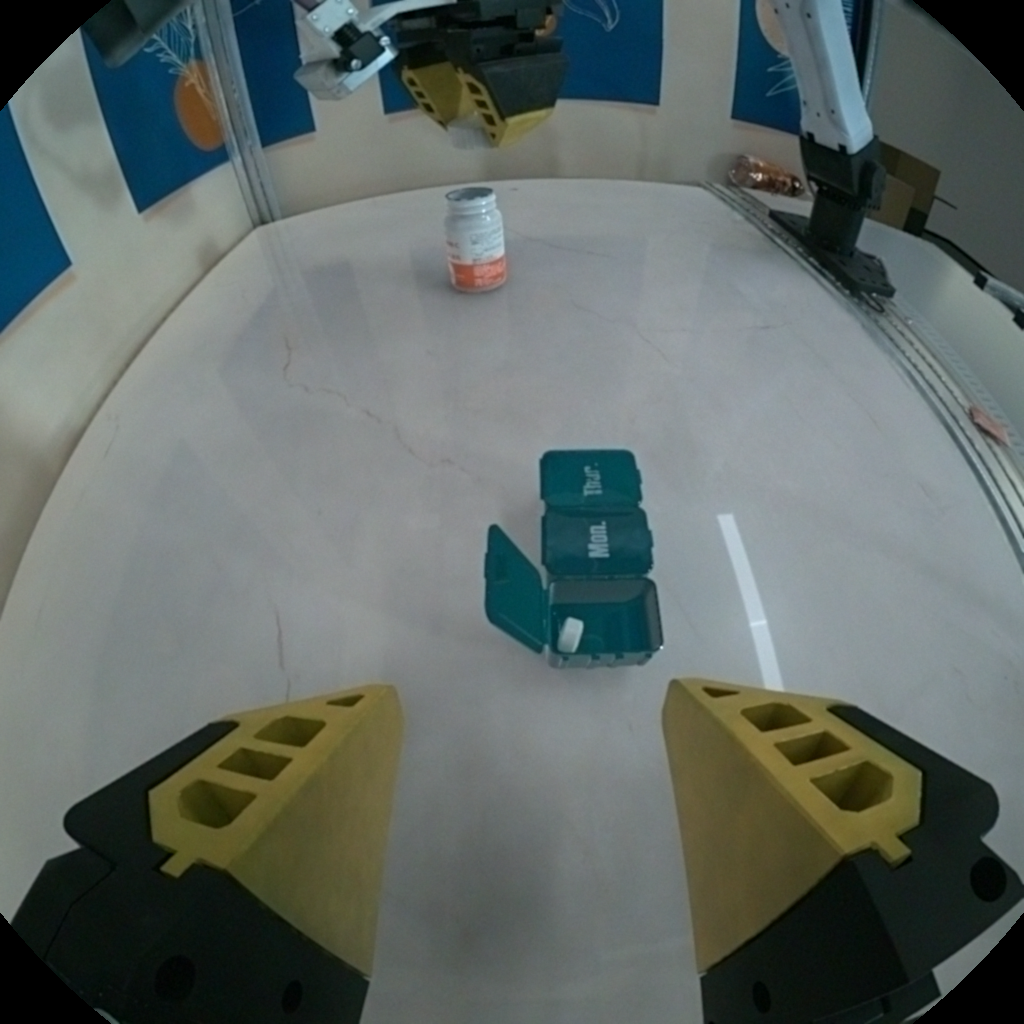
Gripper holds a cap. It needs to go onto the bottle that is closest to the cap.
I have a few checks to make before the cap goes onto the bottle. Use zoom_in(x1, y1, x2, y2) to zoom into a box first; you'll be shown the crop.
zoom_in(420, 100, 590, 270)
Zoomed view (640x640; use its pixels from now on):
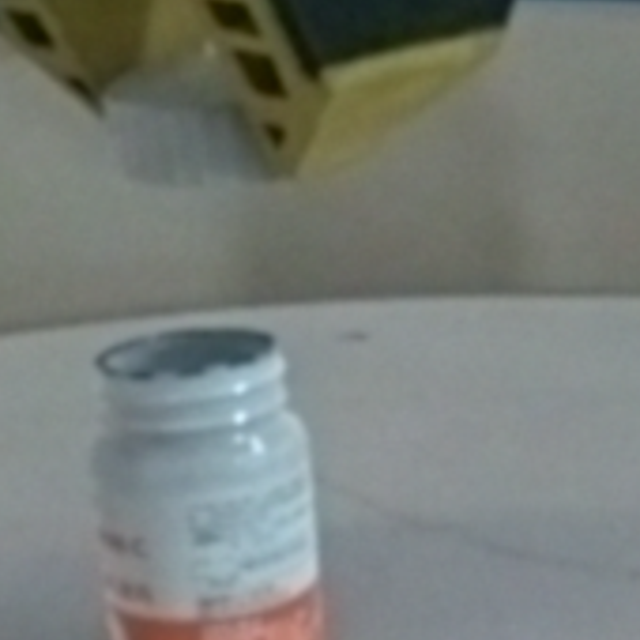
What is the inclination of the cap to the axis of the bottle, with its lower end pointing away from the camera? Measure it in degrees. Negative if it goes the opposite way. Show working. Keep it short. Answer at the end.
If it were straight, the cap would be seen about 82° from end-on
It's seen about 73° from end-on
Its upper end leans 82 - 73 = 9° closer to the camera, so its lower end points farther from the camera
=> 9
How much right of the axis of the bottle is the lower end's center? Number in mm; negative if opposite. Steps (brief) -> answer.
Lower end at (234, 153), bottle at (185, 349)
Gap along the axis ≈ 42.8 mm
Pushed straight on, it lands at (253, 369)
Its miss has a component of 64.9 px right
Scale that way ≈ 5.39 px/mm
Offset = 64.9 / 5.39 = 12.0 mm
=> 12.0
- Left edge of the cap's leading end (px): (110, 166)
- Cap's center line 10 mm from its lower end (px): (230, 103)
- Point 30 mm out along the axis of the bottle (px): (170, 207)
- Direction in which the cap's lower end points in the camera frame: [0.03, 0.43, 0.90]
